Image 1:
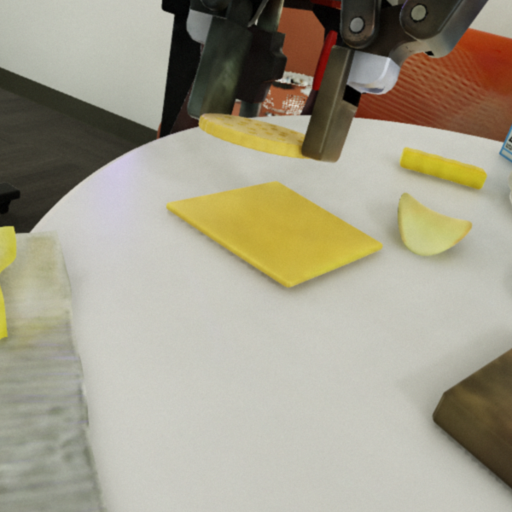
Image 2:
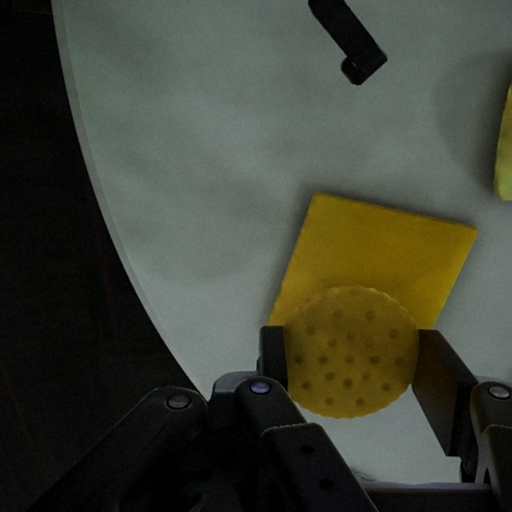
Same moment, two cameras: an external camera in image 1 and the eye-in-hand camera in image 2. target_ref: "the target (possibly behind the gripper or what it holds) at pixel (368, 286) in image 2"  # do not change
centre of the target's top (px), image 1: (279,223)
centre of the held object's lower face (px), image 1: (260,140)
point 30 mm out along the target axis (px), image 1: (297,153)
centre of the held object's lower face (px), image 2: (346,351)
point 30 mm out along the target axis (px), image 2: (389,336)
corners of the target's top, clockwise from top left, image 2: (310,190), (482,229), (415,364), (263,339)
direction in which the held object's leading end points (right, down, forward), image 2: [-0.04, -0.35, 0.94]
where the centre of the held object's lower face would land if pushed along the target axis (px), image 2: (330,298)
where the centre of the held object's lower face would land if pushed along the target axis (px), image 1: (244,212)
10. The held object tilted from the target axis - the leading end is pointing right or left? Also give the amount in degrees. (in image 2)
0°
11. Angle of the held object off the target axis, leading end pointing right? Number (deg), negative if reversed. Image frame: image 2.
0
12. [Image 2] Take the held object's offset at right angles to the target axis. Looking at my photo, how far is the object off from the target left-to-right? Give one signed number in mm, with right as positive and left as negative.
-14.8 mm
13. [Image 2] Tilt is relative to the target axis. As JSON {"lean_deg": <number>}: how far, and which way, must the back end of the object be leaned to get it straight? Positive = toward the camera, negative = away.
{"lean_deg": -8}
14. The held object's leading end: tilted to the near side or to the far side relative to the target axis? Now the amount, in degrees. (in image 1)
near side, 8°
